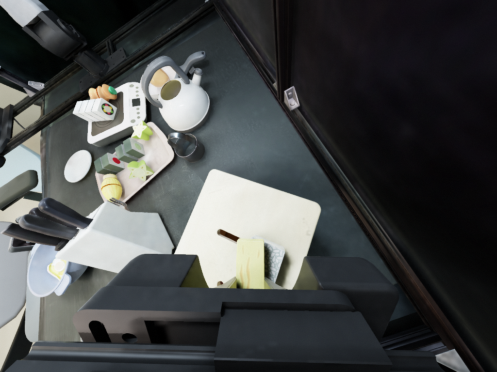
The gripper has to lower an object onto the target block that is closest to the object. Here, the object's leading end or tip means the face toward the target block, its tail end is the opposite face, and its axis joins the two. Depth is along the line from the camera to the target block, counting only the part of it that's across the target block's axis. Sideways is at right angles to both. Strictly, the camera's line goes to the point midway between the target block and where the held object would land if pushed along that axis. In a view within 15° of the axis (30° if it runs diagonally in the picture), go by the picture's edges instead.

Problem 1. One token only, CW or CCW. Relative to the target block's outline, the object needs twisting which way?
CW
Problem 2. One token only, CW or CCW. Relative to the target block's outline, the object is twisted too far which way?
CCW
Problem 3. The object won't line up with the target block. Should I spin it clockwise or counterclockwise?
Spin it 20° clockwise.
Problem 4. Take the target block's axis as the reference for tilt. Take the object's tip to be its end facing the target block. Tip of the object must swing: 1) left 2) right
2
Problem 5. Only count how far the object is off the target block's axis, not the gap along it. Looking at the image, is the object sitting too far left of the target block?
Yes
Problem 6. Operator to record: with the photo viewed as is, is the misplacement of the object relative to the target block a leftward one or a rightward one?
Leftward
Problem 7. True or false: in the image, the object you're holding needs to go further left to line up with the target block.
False
